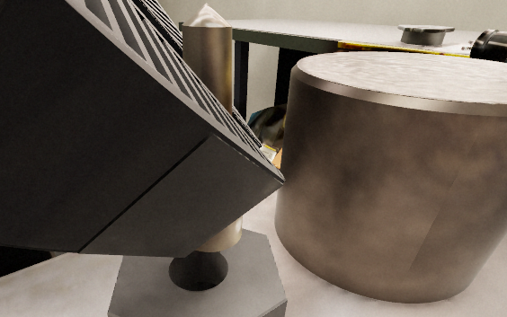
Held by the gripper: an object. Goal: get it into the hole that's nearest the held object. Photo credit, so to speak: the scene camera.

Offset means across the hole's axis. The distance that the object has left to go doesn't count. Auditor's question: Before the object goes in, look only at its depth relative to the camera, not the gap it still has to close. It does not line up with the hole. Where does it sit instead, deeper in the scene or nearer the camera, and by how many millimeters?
Nearer the camera, 0.6 mm
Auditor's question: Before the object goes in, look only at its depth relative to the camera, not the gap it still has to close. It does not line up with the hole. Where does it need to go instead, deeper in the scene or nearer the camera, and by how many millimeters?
Deeper in the scene, 0.6 mm
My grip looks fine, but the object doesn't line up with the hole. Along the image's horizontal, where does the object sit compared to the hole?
To the right of it.
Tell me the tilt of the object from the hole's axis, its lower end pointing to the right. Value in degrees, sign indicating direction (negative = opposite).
-1
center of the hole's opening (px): (198, 267)
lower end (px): (210, 231)
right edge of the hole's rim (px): (228, 265)
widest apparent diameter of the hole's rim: 60 px
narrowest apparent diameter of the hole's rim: 43 px
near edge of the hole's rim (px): (199, 291)
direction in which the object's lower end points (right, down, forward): [-0.02, 0.82, 0.57]
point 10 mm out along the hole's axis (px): (196, 238)
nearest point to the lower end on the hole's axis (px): (195, 230)
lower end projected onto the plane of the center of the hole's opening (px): (211, 268)
